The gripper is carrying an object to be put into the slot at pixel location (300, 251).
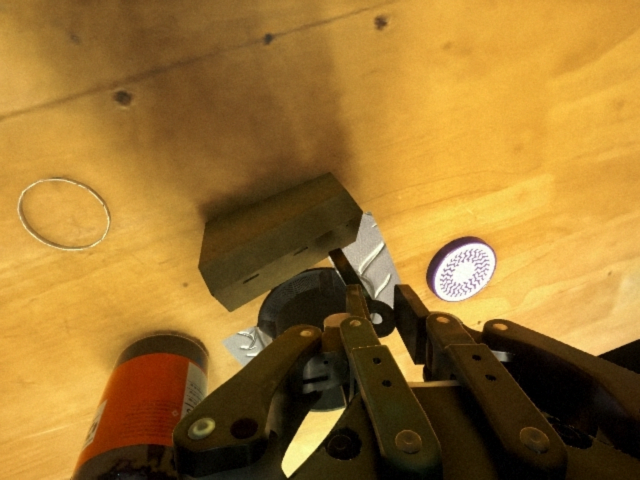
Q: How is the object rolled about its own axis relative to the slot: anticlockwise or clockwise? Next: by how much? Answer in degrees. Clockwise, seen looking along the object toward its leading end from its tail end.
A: Can't tell exactly from this view: probably between 10° clockwise and 23° anticlockwise. I'd look again from closer, or from another side.

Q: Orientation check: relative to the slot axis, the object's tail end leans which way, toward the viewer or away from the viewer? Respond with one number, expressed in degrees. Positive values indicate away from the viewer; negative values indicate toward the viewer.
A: -12

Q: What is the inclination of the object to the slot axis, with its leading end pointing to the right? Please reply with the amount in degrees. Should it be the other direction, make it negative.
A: +3

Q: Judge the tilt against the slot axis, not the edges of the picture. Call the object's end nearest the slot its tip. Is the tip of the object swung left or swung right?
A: It's swung right.

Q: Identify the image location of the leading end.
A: (333, 249)

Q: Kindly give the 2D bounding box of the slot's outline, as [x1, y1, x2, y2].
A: [293, 246, 308, 256]

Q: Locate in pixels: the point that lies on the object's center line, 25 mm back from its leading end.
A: (354, 283)

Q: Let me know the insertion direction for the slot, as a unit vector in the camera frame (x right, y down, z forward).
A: [-0.52, -0.78, 0.35]

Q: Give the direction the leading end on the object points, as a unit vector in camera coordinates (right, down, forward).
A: [-0.43, -0.72, 0.54]

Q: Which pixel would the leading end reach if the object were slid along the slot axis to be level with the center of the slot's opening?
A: (325, 237)

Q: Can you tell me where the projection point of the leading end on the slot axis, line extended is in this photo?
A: (309, 264)
